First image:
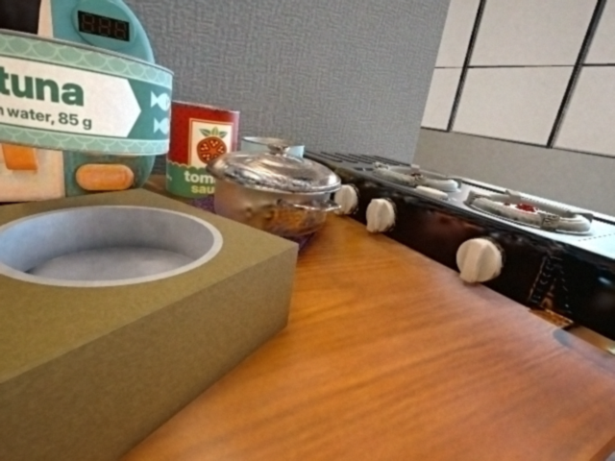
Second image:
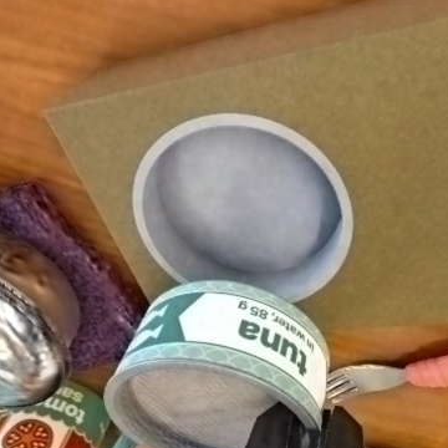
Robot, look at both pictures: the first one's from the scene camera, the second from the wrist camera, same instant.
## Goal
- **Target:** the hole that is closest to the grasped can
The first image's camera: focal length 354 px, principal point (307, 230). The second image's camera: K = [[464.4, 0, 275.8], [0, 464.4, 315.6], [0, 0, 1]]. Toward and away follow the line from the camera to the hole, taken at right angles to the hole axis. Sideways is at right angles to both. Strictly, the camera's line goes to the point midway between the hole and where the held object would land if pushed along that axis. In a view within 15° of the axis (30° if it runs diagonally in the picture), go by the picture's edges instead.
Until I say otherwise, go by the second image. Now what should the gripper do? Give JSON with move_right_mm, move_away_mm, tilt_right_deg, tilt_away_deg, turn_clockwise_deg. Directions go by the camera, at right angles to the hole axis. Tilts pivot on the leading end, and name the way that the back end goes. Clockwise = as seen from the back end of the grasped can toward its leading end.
{"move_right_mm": -9.7, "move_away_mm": -29.2, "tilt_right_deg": 2, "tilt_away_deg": -3, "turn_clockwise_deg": 0}
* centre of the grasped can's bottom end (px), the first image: (80, 143)
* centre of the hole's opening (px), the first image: (116, 235)
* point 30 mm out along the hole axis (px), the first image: (114, 152)
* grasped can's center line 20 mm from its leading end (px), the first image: (78, 88)
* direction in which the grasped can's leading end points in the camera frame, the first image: [-0.14, 0.96, 0.26]
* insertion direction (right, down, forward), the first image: [-0.14, 0.94, 0.32]
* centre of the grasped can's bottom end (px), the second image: (236, 348)
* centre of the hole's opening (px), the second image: (241, 226)
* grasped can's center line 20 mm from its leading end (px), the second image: (221, 397)
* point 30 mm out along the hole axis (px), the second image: (222, 283)
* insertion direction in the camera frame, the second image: [0.13, -0.69, 0.71]
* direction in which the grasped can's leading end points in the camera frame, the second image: [0.18, -0.72, 0.67]
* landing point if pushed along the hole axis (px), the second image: (250, 295)
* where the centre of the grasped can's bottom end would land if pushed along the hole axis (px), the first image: (84, 211)
